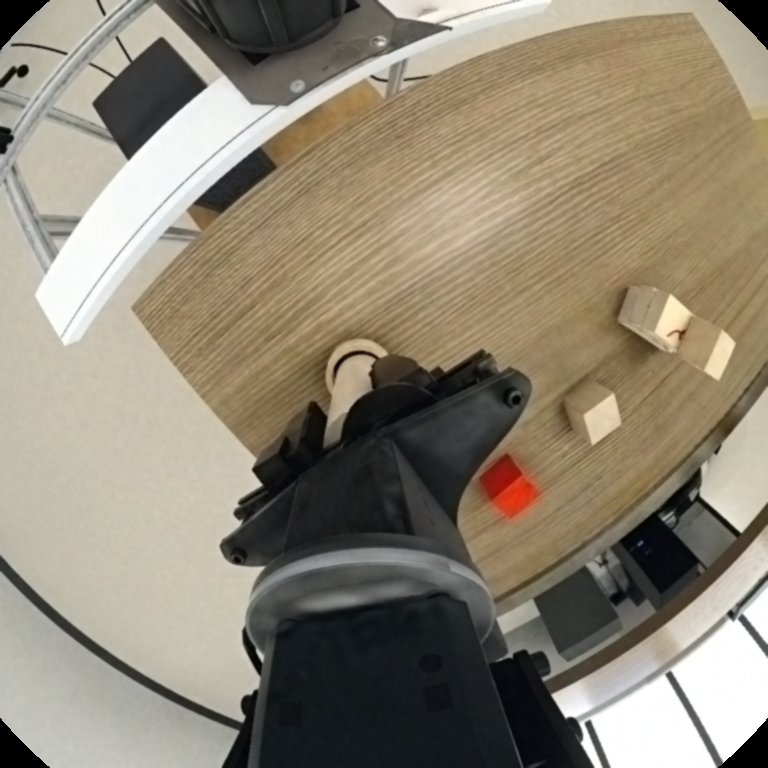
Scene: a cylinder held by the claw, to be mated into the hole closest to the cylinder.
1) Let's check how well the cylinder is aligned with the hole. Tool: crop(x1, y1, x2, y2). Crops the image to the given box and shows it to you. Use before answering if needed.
crop(300, 320, 420, 440)
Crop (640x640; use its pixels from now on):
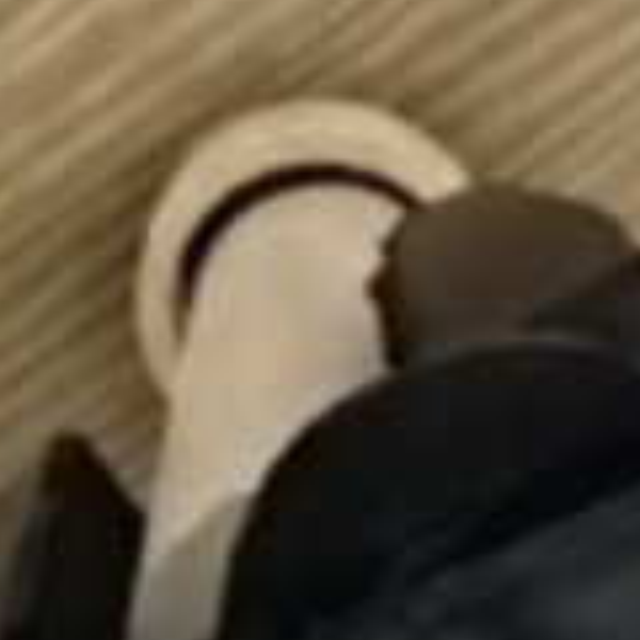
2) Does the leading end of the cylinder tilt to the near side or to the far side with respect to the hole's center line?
far side
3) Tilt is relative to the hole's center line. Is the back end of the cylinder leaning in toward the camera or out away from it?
toward
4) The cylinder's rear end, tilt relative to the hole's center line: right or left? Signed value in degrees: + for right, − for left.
0.5
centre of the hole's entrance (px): (319, 308)
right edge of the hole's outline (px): (469, 305)
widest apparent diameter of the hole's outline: 296 px
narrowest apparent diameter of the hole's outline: 279 px
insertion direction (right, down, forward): [-0.07, -0.33, 0.94]
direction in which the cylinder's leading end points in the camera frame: [-0.08, -0.27, 0.96]
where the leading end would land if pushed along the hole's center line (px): (326, 309)
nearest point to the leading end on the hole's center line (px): (319, 313)
